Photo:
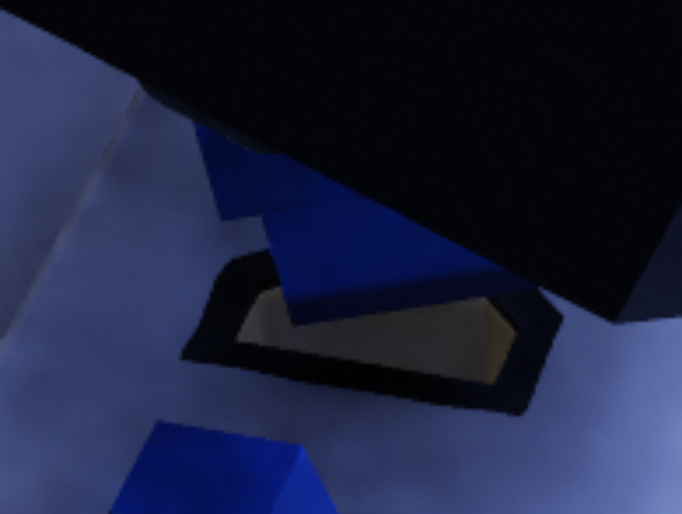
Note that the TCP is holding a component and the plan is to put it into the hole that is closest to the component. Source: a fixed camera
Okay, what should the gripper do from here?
Swing the component's back end 11° to the right and 5° nearer to the camera, pivoting on its lower end. Move the component 2.4 mm to the left and 1.7 mm further from the camera. Then push it straight in.
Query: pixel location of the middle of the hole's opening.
(384, 320)
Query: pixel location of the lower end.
(418, 275)
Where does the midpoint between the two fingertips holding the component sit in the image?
(255, 62)
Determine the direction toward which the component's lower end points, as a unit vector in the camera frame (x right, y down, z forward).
[0.20, 0.82, 0.53]
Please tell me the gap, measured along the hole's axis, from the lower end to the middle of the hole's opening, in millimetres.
5.2
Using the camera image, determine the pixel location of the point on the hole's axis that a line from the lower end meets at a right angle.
(382, 260)
